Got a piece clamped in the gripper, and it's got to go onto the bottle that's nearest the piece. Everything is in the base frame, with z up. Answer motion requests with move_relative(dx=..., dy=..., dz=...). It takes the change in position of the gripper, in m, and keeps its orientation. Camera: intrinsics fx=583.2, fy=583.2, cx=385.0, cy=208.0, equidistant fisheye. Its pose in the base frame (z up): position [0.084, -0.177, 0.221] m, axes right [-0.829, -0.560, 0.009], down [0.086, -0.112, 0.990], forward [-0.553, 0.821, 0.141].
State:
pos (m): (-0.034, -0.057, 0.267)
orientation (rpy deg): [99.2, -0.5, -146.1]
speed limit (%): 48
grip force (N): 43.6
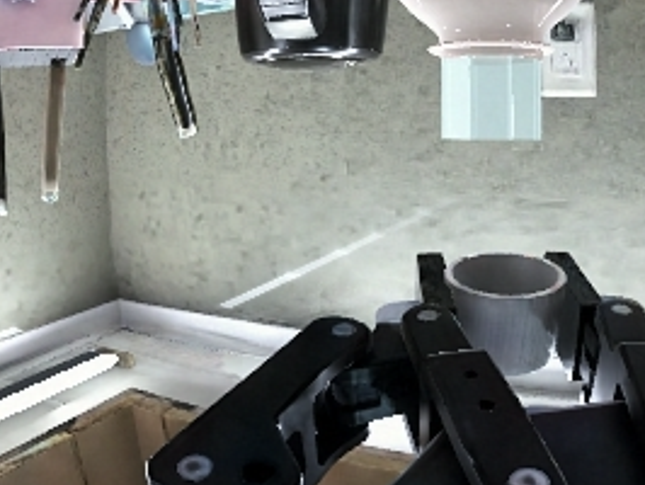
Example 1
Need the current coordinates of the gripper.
(-0.034, -0.057, 0.267)
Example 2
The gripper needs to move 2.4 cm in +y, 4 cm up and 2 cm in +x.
move_relative(dx=0.020, dy=0.024, dz=0.040)
